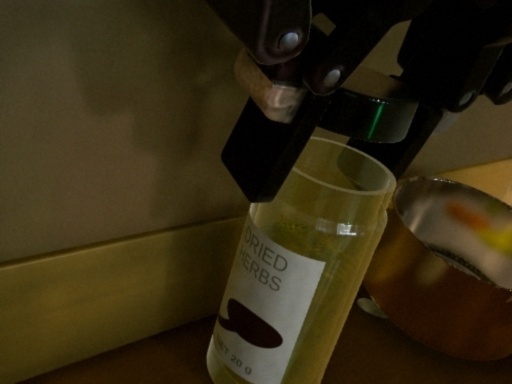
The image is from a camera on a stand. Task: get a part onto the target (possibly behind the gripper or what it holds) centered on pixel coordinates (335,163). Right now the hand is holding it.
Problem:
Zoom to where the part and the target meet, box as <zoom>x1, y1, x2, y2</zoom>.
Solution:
<zoom>180, 30, 440, 290</zoom>
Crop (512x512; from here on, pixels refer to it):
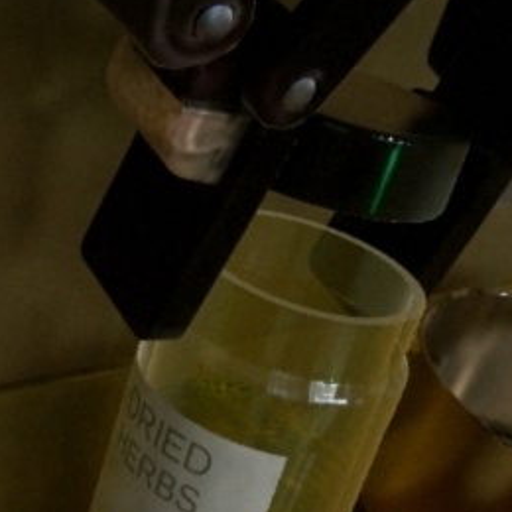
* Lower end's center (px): x=305, y=160
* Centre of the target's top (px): x=305, y=261
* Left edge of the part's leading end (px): x=170, y=114
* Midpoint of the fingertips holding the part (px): x=240, y=304
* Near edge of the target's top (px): x=291, y=309
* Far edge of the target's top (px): x=317, y=222
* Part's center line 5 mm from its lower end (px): x=316, y=130
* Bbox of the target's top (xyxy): [184, 207, 426, 324]
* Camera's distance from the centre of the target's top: 18.2 cm
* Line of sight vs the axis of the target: 69.3 degrees
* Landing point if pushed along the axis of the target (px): x=278, y=239
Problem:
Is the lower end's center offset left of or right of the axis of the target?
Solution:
Left
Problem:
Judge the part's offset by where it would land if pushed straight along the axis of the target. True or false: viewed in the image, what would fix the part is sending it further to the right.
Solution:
True
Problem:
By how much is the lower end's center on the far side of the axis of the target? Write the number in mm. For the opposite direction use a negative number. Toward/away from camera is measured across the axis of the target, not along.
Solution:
5.8
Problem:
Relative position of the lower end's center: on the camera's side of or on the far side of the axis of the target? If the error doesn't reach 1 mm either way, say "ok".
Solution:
Far side
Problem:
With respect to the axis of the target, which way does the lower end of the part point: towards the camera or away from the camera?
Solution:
Towards
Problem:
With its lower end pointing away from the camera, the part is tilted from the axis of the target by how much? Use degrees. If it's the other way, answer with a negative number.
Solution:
-1.7
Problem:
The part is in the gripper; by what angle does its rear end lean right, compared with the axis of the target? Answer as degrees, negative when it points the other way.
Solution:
0.9
